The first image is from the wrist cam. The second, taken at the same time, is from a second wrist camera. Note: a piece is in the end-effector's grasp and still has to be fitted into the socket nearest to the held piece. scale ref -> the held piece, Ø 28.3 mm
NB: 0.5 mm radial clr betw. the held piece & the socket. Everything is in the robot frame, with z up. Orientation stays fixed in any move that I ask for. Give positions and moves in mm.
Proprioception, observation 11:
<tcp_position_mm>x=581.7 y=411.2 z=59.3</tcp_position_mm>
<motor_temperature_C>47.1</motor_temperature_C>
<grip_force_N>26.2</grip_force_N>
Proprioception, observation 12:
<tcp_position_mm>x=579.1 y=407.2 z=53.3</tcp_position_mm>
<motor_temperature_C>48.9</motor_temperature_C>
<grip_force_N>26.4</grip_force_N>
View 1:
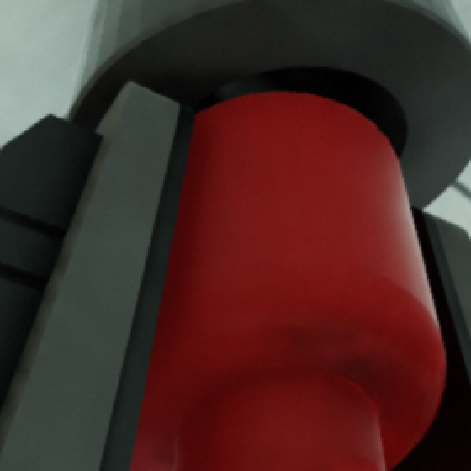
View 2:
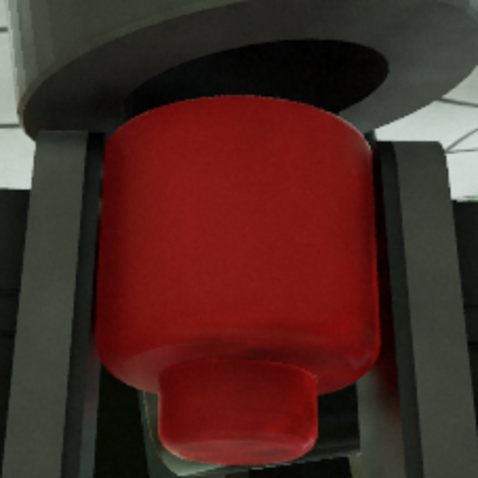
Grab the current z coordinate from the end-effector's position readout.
53.3 mm

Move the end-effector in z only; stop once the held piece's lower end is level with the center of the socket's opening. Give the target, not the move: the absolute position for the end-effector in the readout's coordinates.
x=579.1 y=407.2 z=46.6

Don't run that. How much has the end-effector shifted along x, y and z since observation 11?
x=-2.6 y=-4.0 z=-6.0
